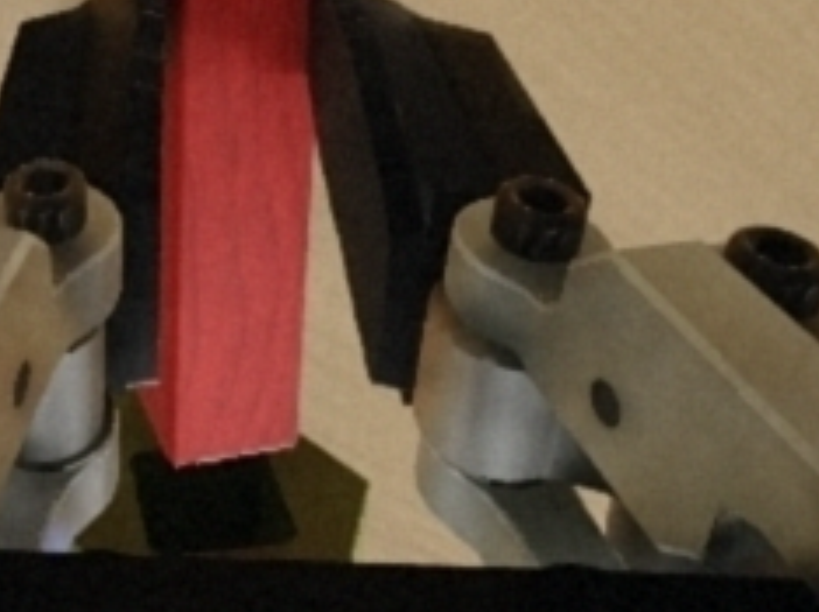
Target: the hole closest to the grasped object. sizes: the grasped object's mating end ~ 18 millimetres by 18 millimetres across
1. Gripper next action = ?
Roll the grasped object 6 degrees clockwise, as seen from its tail end. Then push it straight in.
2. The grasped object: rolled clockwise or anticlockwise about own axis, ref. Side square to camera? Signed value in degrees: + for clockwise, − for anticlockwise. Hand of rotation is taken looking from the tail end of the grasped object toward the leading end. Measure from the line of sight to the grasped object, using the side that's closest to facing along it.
-21
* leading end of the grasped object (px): [213, 420]
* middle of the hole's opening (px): [209, 494]
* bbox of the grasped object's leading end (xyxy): [132, 372, 302, 475]
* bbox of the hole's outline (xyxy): [127, 440, 302, 557]
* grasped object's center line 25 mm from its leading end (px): [220, 252]
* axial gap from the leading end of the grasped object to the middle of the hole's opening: 12 mm
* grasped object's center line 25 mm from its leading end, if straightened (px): [222, 254]
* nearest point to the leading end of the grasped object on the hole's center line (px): [213, 419]
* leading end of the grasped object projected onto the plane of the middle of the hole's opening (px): [210, 495]
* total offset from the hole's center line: 0 mm
